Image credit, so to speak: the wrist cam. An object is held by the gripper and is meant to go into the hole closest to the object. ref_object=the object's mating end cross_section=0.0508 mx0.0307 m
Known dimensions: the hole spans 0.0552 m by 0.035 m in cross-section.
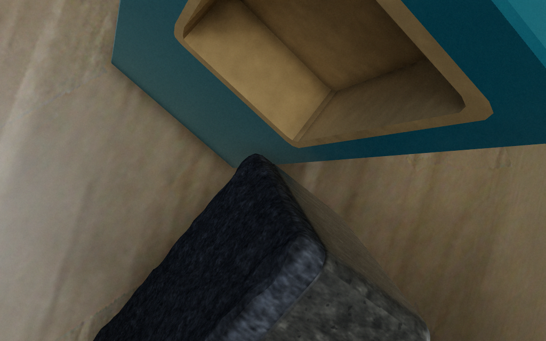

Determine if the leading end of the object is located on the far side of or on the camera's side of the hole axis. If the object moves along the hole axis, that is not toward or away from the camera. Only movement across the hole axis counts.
far side
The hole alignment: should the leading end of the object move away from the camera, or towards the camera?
towards
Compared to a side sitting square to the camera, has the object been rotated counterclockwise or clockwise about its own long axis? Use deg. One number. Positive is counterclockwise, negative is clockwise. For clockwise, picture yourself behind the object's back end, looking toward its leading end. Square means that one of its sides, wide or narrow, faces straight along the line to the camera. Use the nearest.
-28
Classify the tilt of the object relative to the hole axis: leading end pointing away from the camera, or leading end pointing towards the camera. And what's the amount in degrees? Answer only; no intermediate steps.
towards, 21°
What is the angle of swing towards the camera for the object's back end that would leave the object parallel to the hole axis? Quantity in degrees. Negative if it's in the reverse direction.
21
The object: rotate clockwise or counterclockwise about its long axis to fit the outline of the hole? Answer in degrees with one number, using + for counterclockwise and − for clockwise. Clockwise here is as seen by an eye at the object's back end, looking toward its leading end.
3
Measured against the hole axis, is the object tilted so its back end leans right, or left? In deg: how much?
left, 3°
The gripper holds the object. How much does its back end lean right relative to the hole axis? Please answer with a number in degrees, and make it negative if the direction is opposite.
-3
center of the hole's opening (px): (286, 63)
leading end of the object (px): (328, 222)
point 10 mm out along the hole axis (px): (251, 106)
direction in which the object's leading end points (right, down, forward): [0.64, -0.76, -0.12]
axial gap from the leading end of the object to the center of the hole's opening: 13.8 mm
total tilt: 21°
